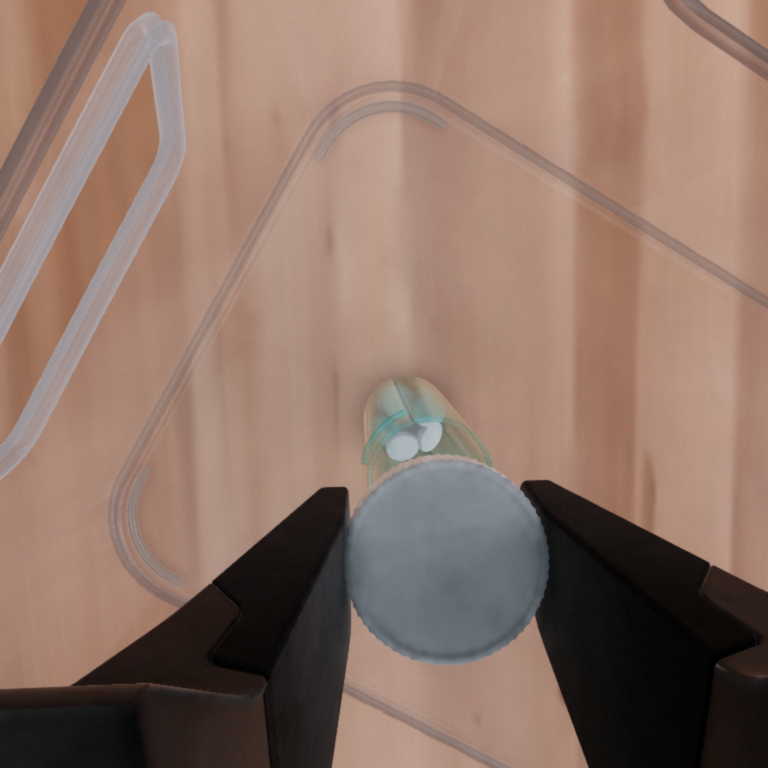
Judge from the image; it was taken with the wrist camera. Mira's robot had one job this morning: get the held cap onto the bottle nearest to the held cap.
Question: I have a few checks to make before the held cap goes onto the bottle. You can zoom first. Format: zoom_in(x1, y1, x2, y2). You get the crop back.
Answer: zoom_in(210, 290, 590, 670)
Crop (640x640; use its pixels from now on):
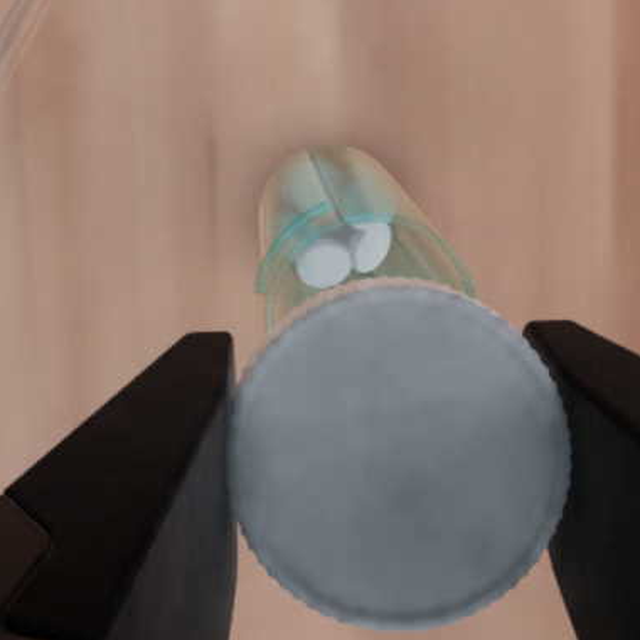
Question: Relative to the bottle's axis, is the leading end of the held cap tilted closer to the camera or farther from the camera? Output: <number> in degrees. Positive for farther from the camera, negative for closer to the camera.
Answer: 8
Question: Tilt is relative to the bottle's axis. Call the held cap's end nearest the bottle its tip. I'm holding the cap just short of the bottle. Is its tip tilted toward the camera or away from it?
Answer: Away from the camera.
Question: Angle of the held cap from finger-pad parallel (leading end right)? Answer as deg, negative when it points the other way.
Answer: 0
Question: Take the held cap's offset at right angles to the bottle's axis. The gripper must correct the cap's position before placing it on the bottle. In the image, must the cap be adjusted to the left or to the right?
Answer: To the right
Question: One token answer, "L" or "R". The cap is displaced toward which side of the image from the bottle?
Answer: L
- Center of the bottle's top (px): (372, 319)
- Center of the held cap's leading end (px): (391, 439)
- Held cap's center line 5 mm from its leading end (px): (397, 454)
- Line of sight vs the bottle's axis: 17°
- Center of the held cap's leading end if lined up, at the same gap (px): (414, 427)
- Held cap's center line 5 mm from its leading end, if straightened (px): (398, 463)
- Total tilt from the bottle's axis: 8°
